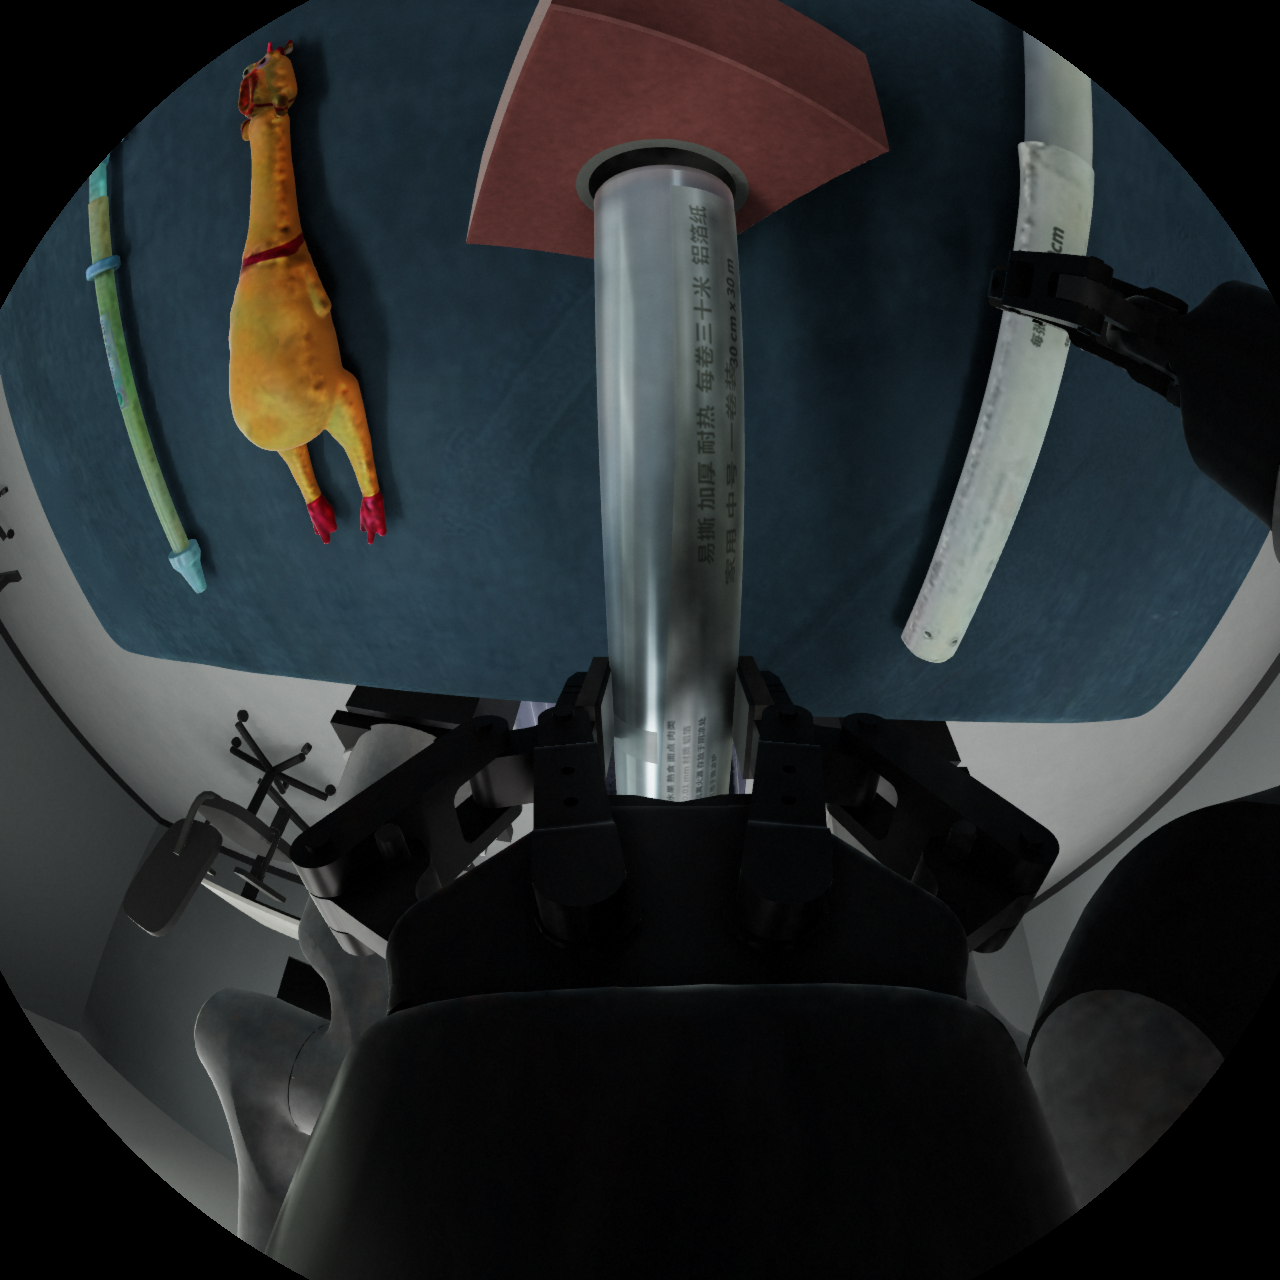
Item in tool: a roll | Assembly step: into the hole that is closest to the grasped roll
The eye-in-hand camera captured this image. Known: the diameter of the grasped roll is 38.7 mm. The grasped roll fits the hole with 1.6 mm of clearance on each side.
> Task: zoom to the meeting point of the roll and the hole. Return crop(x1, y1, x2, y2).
crop(360, 120, 1020, 780)
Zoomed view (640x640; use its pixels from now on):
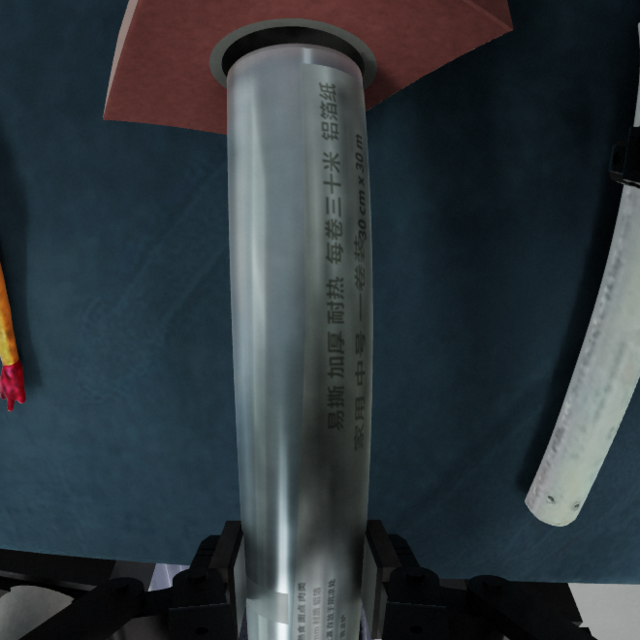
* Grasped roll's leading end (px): (294, 72)
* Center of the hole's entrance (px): (293, 67)
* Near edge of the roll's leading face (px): (296, 40)
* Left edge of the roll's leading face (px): (228, 75)
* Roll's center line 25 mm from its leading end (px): (297, 143)
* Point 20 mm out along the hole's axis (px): (291, 118)
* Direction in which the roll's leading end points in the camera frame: [-0.02, -0.94, -0.35]
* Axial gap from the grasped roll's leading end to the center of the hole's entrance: 3.9 mm
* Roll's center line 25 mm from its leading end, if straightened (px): (291, 139)
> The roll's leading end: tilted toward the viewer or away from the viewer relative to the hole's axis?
Toward
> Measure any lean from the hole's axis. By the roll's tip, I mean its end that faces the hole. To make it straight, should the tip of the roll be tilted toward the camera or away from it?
The tip should be tilted 6° away from the camera.
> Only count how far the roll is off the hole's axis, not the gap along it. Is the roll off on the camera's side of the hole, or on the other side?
the camera's side
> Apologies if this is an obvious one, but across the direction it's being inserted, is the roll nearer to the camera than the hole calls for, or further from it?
nearer
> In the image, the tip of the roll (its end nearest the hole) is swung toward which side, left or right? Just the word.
left
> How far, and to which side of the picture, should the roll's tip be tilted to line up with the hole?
4° to the right
